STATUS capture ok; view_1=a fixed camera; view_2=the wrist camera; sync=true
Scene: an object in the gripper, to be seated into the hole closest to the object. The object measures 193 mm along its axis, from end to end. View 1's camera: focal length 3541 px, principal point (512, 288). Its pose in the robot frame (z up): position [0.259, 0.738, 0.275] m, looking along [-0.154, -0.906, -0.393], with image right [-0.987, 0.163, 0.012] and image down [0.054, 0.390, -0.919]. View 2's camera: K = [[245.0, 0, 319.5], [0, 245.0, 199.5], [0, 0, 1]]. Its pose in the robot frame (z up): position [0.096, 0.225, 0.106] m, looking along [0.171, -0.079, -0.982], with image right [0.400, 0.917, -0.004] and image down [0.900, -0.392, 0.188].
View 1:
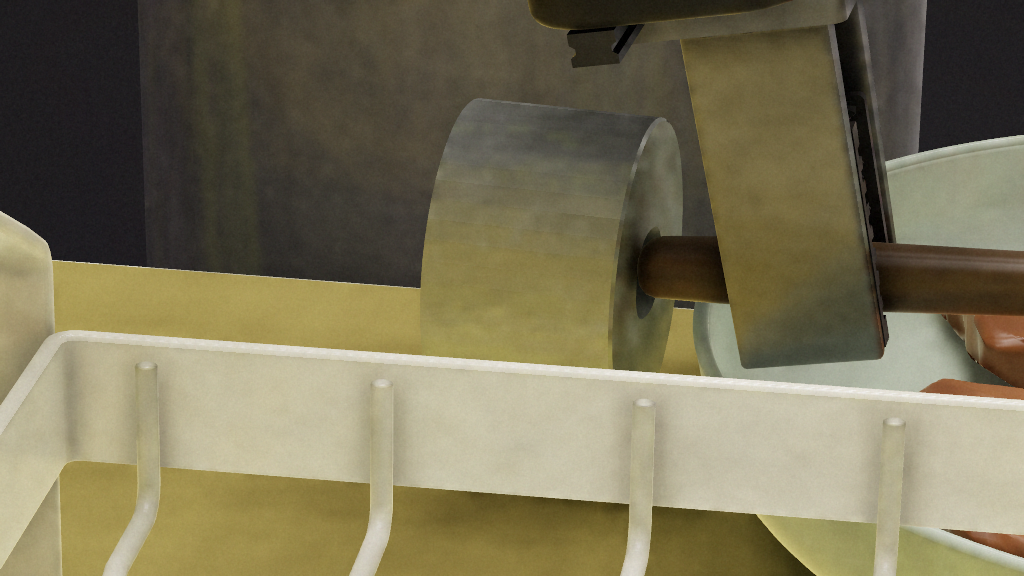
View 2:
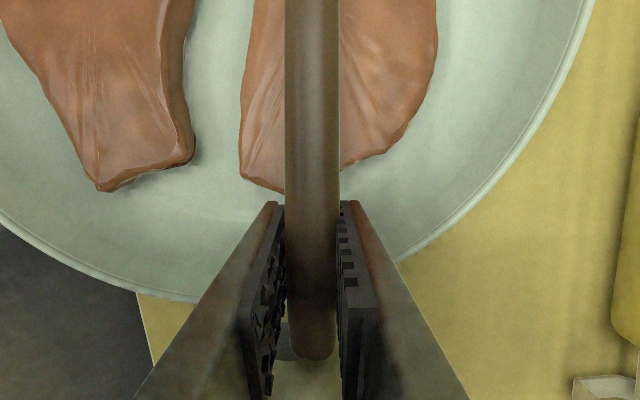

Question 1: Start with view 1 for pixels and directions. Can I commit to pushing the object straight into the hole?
No. Swing the object's back end 4° toward the bottom of the picture, pivoting on its leading end. Shift the object 9.5 mm further from the camera. Then slide it straight in.
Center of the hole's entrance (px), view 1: (648, 272)
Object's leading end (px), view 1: (641, 266)
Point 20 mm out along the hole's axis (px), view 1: (763, 286)
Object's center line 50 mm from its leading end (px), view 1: (937, 277)
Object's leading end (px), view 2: (312, 350)
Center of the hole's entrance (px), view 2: (286, 339)
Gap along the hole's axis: 0.5 mm
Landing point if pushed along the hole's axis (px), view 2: (312, 352)
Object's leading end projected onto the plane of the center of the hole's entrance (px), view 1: (638, 266)
